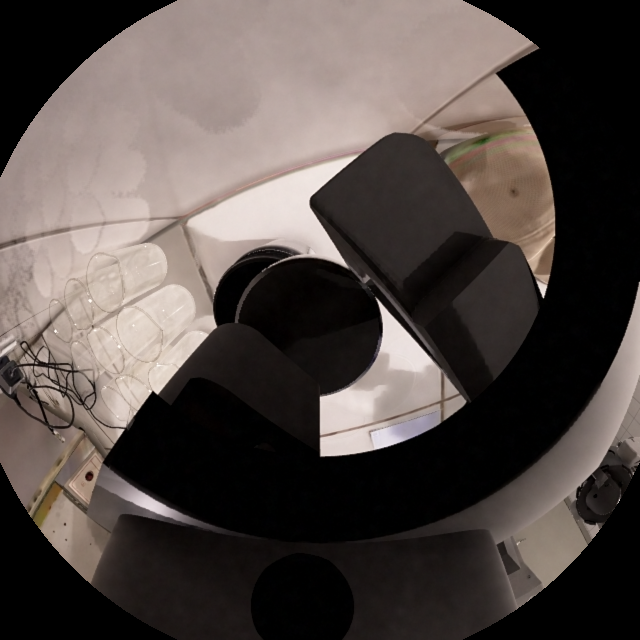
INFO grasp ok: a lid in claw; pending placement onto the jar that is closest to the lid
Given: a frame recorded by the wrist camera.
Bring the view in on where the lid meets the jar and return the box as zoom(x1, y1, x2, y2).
zoom(130, 160, 470, 500)
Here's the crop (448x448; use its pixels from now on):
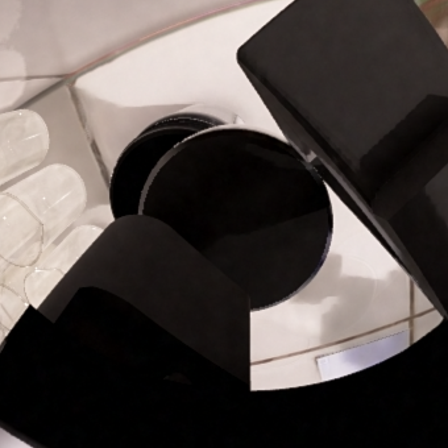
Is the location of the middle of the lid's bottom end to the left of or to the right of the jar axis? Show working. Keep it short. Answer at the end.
Leading end at [237, 214], jar at [177, 204]
Gap along the axis ≈ 4.4 mm
Pushed straight on, it lands at [237, 209]
Its miss has a component of 59.2 px right
Scale that way ≈ 2.65 px/mm
Offset = 59.2 / 2.65 = 22.3 mm
Answer: Right
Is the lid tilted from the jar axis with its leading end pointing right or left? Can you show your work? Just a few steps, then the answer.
Leading end at [237, 214]
10 mm back along its center line: [234, 224]
If it were straight, that would be at [236, 226]
The difference has a component of 1.9 px left
At about 2.97 px/mm, that's 1.9 / 2.97 = 0.6 mm
Its tail end leans asin(0.6 / 10) = 3° that way, so its leading end points right
Answer: Right
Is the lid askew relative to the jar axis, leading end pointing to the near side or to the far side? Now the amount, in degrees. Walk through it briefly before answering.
Leading end at [237, 214]
10 mm back along its center line: [234, 224]
If it were straight, that would be at [236, 226]
The difference has a component of 1.3 px to the near side
At about 2.71 px/mm, that's 1.3 / 2.71 = 0.5 mm
Its tail end leans asin(0.5 / 10) = 3° that way, so its leading end points to the far side
Answer: Far side, 3°
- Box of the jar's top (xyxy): [108, 128, 252, 267]
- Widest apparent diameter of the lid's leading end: 173 px
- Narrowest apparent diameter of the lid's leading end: 164 px
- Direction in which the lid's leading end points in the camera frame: [0.03, -0.33, 0.94]
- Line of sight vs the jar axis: 25°
